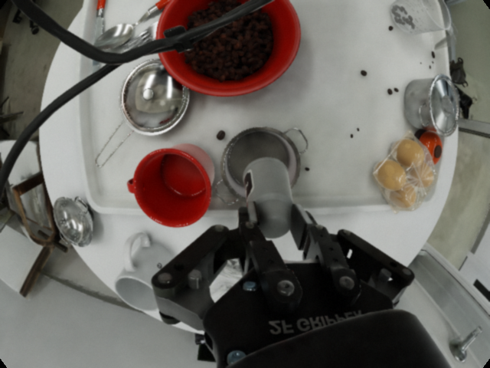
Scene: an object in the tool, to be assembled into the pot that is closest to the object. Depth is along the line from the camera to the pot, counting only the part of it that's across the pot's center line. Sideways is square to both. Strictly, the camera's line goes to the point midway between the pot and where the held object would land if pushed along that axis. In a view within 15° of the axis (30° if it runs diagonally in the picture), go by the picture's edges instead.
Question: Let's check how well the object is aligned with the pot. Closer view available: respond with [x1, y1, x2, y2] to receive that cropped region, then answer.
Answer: [190, 110, 340, 260]
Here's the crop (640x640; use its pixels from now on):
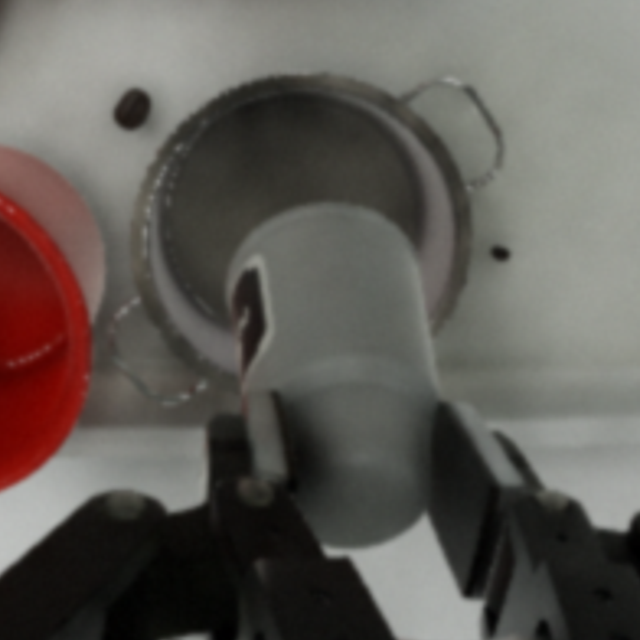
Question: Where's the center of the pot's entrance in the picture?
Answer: (304, 247)
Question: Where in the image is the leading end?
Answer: (323, 285)
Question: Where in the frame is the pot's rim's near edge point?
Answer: (237, 101)
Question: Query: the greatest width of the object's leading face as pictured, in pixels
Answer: 194 px
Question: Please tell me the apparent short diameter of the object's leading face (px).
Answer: 157 px
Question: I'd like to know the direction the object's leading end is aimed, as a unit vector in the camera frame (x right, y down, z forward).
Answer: [-0.01, -0.61, 0.80]
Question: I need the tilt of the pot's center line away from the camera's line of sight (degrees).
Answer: 15.6°
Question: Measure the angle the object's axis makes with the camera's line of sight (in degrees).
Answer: 35.9°
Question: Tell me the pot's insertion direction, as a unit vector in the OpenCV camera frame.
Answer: [-0.03, -0.32, 0.95]
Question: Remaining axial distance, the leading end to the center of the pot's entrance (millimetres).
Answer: Can't tell exactly from this far: about 26 to 53 mm. A closer look would settle it.
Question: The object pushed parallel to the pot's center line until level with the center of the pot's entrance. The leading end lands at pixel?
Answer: (305, 246)
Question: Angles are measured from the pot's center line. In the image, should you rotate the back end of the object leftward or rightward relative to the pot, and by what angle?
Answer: Rightward, 8.6°
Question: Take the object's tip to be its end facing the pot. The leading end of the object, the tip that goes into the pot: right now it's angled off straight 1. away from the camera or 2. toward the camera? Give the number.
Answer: 2
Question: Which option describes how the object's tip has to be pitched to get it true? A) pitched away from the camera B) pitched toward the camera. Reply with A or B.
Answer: A
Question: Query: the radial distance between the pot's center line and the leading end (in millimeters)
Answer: 1 mm
